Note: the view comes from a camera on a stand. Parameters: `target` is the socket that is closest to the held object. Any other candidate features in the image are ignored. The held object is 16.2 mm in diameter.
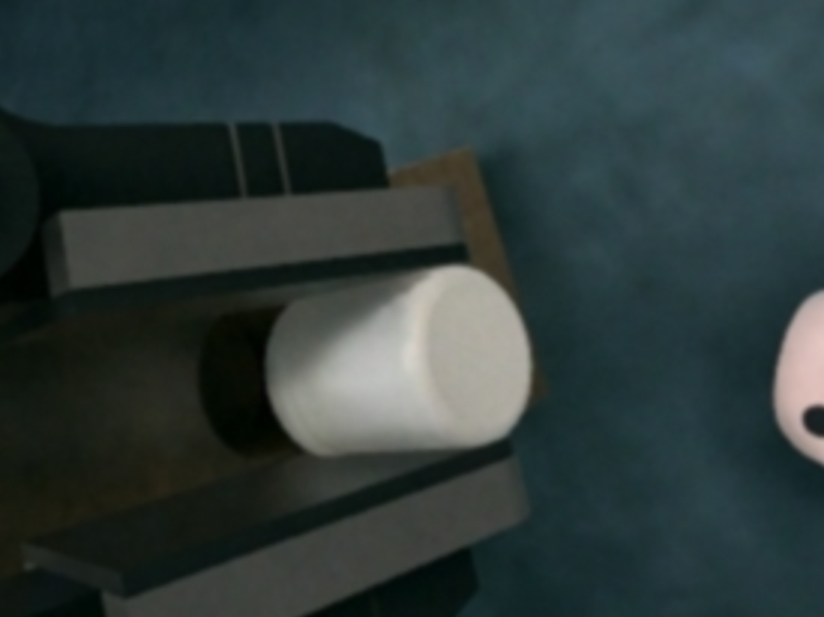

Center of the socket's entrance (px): (262, 378)
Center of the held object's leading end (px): (331, 372)
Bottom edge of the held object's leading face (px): (342, 457)
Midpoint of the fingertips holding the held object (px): (365, 368)
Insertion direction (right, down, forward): [-0.64, 0.19, 0.75]
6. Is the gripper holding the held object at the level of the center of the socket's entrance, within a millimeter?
No
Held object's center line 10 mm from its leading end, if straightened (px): (410, 364)
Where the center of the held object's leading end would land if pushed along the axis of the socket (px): (238, 382)
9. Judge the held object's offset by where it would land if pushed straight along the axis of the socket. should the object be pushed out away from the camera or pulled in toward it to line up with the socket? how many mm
pushed out away from the camera, 4 mm
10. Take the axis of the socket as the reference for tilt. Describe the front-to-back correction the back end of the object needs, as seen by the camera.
Leaning away from the camera
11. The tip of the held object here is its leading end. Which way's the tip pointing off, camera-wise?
Away from the camera.
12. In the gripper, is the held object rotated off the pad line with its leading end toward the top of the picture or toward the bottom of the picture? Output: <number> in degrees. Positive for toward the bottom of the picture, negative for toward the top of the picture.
-0.3
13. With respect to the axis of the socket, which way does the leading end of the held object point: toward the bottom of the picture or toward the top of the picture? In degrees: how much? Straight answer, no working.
1.2° down
